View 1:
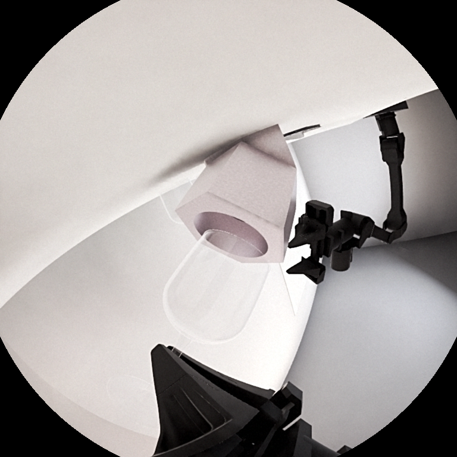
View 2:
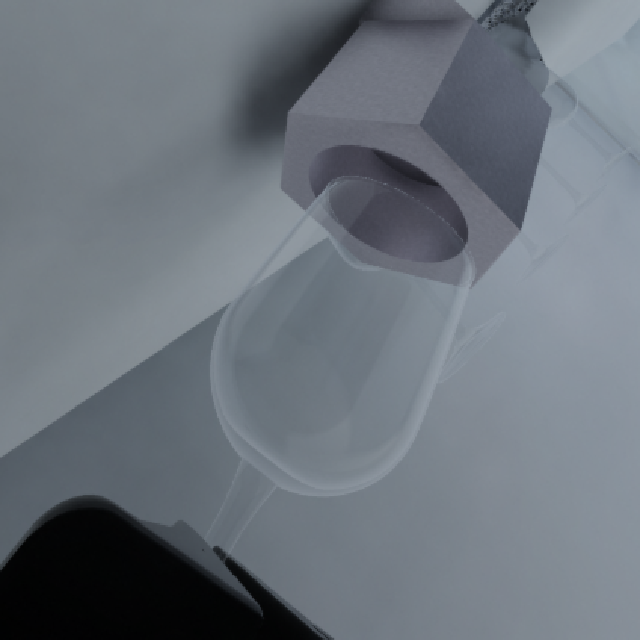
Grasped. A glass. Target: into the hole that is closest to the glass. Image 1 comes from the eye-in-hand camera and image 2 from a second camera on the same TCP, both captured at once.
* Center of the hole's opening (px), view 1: [229, 237]
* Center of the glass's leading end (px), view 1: [236, 253]
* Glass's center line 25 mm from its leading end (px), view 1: [218, 283]
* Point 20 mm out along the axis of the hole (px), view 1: [218, 261]
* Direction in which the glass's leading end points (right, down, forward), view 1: [0.48, -0.76, 0.44]
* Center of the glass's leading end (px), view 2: [397, 233]
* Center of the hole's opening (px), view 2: [384, 208]
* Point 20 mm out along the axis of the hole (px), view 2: [358, 259]
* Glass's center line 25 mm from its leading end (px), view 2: [355, 305]
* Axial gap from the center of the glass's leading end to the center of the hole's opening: 9.2 mm
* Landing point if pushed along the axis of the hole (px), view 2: [407, 210]
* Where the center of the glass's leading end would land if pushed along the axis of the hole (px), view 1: [240, 242]
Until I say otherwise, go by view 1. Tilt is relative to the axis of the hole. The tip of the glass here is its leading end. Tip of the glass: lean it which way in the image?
Left
